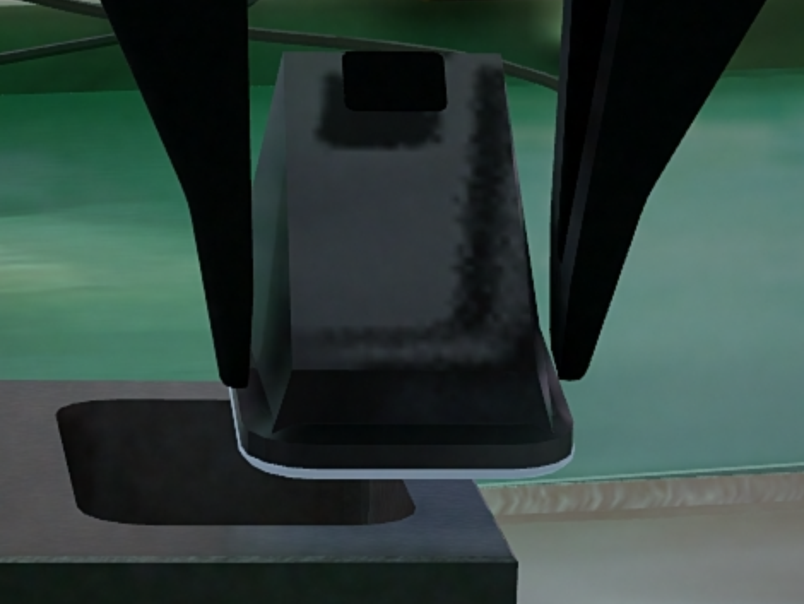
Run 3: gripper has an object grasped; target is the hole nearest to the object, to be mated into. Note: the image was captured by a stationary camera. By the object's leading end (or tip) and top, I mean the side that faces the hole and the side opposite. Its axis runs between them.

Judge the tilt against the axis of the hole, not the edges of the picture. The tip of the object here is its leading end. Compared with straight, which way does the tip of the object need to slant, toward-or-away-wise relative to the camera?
Toward the camera

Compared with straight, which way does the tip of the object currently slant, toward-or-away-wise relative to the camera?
Away from the camera

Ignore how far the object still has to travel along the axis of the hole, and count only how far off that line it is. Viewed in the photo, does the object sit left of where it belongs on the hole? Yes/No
No

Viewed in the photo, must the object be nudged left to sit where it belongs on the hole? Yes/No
Yes

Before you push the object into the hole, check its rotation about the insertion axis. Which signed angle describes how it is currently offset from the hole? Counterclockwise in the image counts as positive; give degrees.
-1.8°
